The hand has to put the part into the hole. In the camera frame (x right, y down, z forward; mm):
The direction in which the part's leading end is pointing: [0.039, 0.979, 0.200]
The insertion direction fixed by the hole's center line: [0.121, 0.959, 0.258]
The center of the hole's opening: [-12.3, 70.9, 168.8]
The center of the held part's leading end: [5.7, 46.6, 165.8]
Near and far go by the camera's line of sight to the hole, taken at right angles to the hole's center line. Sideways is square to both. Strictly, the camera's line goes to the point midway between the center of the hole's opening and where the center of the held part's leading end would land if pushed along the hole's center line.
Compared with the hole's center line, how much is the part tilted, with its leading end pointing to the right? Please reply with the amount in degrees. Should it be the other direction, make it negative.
-5

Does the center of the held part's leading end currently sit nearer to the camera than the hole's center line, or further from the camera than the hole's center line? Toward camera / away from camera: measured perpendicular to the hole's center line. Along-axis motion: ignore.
Further

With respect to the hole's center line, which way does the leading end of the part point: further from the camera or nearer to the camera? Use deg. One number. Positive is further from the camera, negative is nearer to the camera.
-3

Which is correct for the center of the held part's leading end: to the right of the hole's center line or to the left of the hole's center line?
Right
